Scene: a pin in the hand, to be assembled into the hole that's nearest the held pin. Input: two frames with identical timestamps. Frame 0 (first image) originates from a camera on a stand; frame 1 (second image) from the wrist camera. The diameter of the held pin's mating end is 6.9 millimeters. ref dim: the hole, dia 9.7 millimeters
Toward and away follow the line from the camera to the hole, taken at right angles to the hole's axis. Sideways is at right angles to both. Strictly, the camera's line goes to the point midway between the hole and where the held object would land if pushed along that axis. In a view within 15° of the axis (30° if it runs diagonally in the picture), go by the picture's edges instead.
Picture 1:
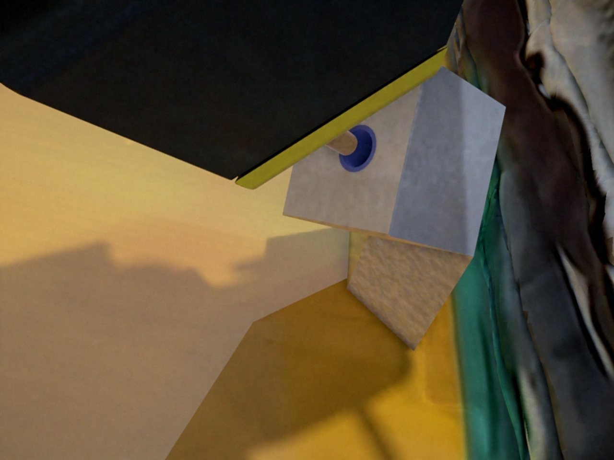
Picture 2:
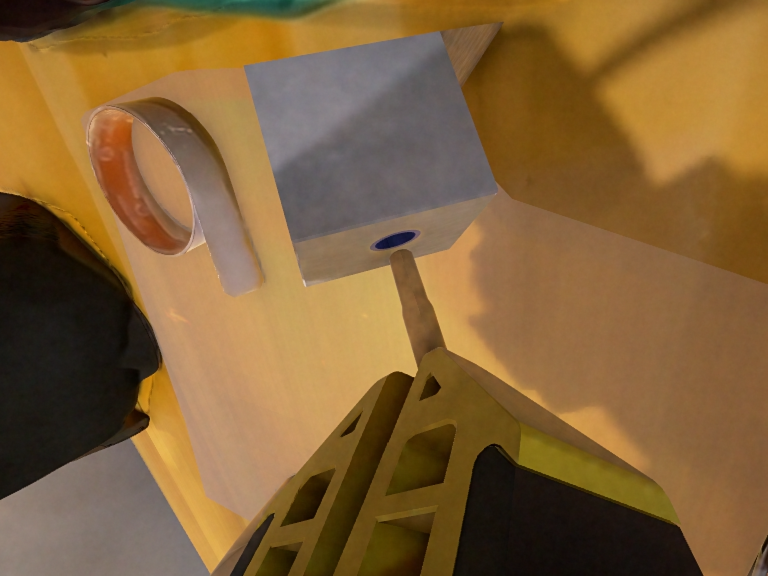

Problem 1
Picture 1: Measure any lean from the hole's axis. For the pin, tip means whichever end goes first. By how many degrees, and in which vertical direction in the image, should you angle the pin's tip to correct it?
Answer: 6° up
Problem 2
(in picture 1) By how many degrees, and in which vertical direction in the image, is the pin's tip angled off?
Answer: 6° down
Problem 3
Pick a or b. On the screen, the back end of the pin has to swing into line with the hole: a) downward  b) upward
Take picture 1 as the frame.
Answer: a
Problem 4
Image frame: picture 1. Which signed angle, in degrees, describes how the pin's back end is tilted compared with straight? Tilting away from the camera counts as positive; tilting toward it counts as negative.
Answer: -12°
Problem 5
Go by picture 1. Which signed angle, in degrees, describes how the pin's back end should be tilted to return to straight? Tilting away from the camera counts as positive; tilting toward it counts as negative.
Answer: +12°
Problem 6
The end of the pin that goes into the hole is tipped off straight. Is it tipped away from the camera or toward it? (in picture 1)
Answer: away
